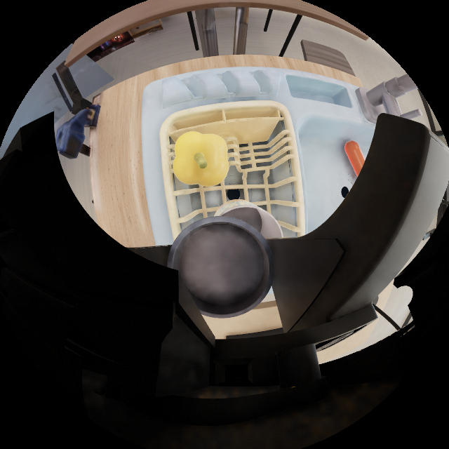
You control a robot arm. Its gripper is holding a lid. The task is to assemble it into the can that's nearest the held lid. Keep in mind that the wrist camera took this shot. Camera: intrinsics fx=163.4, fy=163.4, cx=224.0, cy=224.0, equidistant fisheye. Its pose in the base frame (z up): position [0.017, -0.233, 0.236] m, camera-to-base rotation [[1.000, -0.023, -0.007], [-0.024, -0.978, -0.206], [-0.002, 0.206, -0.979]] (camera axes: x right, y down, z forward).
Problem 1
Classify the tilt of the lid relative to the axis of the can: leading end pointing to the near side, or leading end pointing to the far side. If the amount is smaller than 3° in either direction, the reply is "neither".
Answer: far side

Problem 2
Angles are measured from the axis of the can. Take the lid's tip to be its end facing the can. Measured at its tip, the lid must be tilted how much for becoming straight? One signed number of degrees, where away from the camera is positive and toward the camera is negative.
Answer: -11°

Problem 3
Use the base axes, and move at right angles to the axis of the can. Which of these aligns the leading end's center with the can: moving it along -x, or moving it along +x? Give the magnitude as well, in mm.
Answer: 19 mm +x

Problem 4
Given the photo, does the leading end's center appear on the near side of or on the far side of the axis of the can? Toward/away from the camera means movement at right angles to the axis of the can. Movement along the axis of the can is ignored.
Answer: far side

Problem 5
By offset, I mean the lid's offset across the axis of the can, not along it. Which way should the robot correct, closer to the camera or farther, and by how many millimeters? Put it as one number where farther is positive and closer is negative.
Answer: -5 mm

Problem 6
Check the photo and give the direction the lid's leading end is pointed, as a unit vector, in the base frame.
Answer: [0.04, -0.19, -0.98]

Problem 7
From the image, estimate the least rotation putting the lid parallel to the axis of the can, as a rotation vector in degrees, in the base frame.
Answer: [11, 2, 0]

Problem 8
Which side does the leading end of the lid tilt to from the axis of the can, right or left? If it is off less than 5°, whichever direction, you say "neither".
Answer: neither

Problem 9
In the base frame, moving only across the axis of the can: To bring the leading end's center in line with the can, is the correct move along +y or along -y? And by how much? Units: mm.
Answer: 7 mm +y

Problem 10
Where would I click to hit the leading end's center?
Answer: (221, 266)

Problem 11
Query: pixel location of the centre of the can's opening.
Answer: (245, 245)

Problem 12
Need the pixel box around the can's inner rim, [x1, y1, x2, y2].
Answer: [207, 207, 282, 278]

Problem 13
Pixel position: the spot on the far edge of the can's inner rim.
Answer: (249, 278)

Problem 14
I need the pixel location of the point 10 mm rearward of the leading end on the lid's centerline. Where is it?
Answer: (220, 271)

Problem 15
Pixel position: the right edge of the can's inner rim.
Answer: (282, 239)

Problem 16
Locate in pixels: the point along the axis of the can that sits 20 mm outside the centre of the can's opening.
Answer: (249, 255)

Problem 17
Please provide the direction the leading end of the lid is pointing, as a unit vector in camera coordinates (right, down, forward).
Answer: [0.04, -0.02, 1.00]

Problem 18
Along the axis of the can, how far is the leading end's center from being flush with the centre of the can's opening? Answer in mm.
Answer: 21 mm
